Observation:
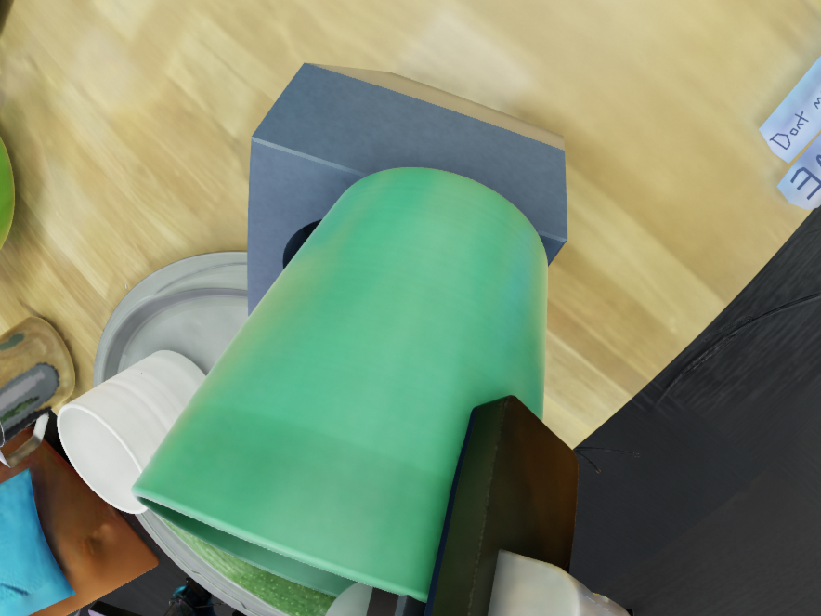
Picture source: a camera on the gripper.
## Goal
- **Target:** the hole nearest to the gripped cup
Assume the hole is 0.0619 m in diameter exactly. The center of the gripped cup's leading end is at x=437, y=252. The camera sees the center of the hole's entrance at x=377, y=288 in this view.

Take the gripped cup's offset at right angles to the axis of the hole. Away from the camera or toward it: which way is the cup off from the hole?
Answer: toward
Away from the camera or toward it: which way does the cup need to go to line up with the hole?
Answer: away
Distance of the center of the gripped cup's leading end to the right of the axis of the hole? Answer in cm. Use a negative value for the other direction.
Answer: 1.4
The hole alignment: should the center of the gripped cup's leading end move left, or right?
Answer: Left
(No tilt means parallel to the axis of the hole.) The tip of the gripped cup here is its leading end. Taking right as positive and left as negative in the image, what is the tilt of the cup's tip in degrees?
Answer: 6°
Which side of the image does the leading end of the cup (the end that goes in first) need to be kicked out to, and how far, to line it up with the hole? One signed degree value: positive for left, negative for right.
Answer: 6°
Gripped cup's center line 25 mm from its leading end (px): x=409, y=330
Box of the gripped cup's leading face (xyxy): [335, 163, 547, 320]
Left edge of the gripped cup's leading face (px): x=335, y=217
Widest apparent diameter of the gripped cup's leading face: 219 px
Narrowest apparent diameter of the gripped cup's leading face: 147 px
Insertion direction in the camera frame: [0.11, -0.70, 0.71]
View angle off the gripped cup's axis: 49 degrees
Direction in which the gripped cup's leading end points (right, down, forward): [0.21, -0.67, 0.71]
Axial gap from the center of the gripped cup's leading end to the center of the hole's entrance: 0.6 cm
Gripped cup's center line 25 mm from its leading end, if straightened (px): x=421, y=333
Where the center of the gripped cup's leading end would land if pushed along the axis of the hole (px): x=441, y=234
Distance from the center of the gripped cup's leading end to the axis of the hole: 3.4 cm
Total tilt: 6 degrees
